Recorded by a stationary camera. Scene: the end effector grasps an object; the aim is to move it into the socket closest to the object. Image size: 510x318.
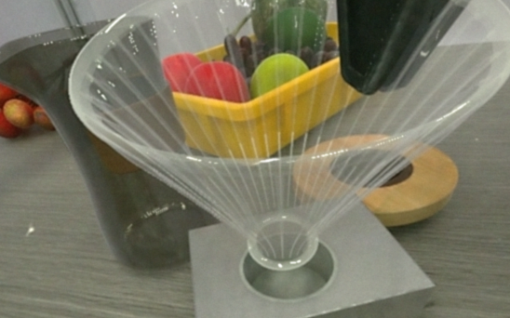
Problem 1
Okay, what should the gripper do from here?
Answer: Tilt the object's back end 11 degrees away from the camera, pivoting on its leading end. Shift the object 0.2 cm right and 0.3 cm towards the camera. Then slide it straight in.
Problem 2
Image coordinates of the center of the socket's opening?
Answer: [287, 263]
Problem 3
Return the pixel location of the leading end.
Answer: [282, 241]
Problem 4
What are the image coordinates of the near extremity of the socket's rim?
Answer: [289, 299]
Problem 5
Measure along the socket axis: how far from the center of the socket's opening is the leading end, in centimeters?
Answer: 1.2 cm
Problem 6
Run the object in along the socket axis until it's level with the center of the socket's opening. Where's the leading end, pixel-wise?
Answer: [283, 259]
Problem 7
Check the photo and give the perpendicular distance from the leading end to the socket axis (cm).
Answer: 0.4 cm
